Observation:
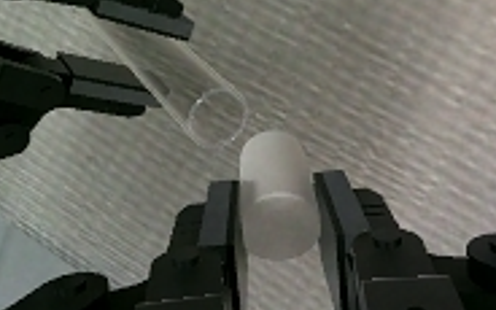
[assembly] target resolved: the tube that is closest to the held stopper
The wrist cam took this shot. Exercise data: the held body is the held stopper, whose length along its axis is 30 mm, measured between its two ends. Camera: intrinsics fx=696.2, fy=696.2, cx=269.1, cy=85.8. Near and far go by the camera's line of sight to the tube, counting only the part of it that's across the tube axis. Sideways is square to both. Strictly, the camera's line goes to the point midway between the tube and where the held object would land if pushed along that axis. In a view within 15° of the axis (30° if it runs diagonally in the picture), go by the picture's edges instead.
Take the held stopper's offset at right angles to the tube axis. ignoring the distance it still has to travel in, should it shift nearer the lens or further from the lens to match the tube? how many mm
further from the lens, 5 mm
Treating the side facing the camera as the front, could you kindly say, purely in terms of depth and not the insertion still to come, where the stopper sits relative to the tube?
In front of it
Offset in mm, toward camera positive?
5 mm
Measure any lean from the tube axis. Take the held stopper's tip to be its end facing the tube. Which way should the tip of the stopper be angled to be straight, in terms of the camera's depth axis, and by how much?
Toward the camera, 15°
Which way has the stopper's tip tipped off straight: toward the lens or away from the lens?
Away from the lens, by 15°.
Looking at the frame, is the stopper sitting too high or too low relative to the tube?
Too high
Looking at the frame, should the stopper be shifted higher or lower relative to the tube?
Lower
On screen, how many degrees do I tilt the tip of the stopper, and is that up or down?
21°, down
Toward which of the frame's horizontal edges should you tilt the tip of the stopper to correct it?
Toward the bottom edge
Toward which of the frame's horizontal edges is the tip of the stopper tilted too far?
Toward the top edge
